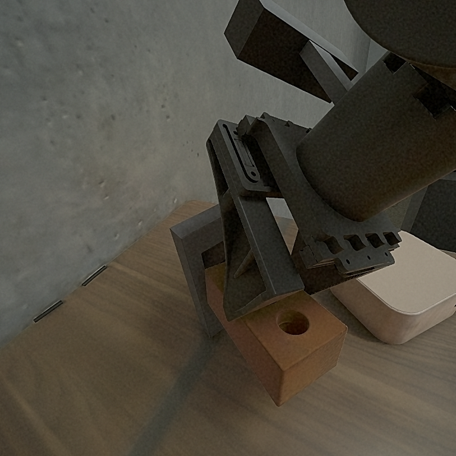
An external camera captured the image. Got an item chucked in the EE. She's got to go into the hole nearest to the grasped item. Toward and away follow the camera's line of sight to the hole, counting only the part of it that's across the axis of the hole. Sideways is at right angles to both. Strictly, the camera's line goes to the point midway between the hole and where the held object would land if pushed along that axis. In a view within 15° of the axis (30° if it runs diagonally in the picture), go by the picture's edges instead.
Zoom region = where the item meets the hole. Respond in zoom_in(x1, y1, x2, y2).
zoom_in(120, 190, 350, 420)
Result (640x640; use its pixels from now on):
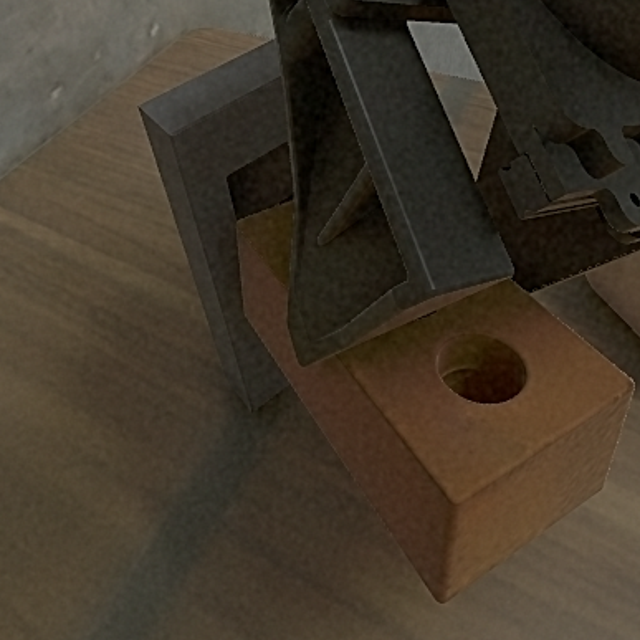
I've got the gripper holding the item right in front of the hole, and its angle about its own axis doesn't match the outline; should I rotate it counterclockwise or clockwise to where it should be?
Rotate it 8° counterclockwise.
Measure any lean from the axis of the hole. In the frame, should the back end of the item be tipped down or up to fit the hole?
up
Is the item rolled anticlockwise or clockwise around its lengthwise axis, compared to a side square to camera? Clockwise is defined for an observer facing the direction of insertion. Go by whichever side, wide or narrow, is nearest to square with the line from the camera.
Clockwise
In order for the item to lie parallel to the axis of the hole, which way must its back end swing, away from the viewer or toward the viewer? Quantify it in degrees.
Away, 7 deg
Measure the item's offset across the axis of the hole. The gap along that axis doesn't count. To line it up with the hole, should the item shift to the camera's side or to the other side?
the camera's side
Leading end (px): (310, 239)
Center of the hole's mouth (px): (303, 180)
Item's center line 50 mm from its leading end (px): (401, 339)
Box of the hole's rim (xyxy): [225, 98, 367, 263]
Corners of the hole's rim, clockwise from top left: (225, 176), (360, 98), (367, 184), (247, 263)
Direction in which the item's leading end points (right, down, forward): [-0.49, -0.41, 0.77]
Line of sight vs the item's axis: 48 deg
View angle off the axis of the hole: 51 deg
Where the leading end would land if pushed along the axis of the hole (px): (293, 223)
